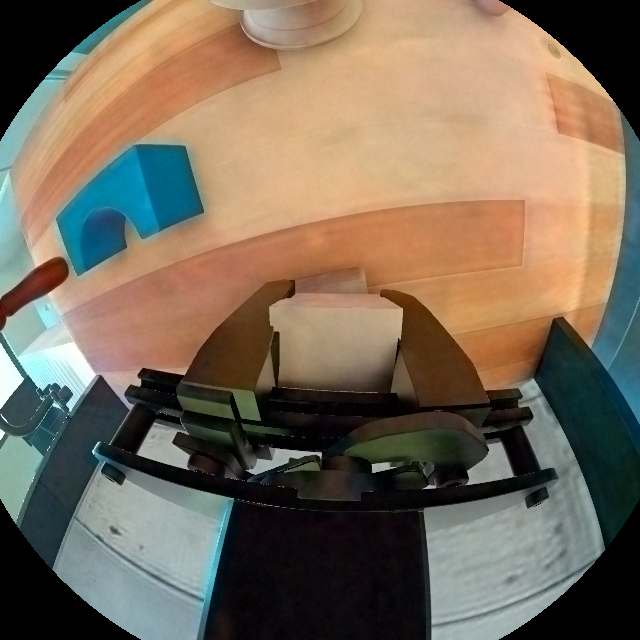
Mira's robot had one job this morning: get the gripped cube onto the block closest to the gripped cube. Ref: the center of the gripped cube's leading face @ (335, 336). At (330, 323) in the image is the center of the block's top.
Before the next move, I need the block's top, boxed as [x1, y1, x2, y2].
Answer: [278, 279, 376, 358]

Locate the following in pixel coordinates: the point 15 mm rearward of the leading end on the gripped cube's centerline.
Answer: (335, 350)

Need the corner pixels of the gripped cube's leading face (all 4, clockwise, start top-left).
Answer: (291, 293), (380, 294), (375, 375), (292, 373)

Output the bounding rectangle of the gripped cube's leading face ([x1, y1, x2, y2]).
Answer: [291, 293, 380, 375]

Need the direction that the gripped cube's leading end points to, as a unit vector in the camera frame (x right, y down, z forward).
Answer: [0.06, -0.20, 0.98]

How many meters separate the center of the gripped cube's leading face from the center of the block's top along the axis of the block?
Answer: 0.0073 m

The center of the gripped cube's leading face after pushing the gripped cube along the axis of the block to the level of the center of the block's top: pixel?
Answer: (335, 324)

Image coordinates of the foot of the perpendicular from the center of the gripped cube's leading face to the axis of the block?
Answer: (329, 335)

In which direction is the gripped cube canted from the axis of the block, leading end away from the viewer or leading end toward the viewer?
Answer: Away

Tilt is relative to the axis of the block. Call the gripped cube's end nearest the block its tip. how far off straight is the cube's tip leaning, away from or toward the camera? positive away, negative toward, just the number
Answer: +21.0°

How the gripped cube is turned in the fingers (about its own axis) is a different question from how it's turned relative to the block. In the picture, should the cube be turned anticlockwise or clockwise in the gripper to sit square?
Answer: clockwise

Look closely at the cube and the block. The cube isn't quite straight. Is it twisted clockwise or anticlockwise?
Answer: clockwise

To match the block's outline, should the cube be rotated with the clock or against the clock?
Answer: against
